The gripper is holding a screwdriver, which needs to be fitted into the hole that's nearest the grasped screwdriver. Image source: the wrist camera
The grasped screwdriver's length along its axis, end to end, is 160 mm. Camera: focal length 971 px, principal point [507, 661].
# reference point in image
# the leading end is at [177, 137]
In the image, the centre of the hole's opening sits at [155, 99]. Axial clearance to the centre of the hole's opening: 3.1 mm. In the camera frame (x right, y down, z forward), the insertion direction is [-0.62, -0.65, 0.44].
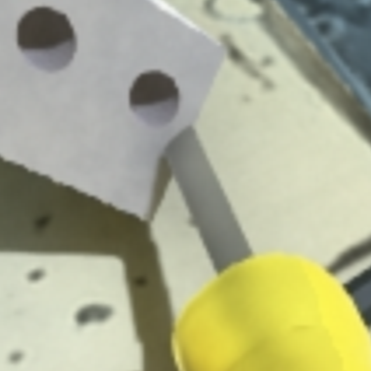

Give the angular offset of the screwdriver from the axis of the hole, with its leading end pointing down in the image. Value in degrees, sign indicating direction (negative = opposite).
-15
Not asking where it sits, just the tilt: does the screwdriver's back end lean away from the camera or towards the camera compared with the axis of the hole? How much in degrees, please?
Towards, 3°
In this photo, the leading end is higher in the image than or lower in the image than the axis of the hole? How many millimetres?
Lower, 2.2 mm
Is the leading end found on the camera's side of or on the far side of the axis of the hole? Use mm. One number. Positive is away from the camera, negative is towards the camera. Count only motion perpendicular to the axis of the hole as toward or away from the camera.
4.5
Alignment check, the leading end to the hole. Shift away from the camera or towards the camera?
Towards
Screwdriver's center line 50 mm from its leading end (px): [272, 345]
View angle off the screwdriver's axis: 33°
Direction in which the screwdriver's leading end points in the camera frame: [-0.41, -0.81, 0.42]
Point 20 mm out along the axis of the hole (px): [216, 152]
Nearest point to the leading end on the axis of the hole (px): [164, 107]
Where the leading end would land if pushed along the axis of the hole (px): [168, 129]
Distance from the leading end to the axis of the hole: 5.0 mm
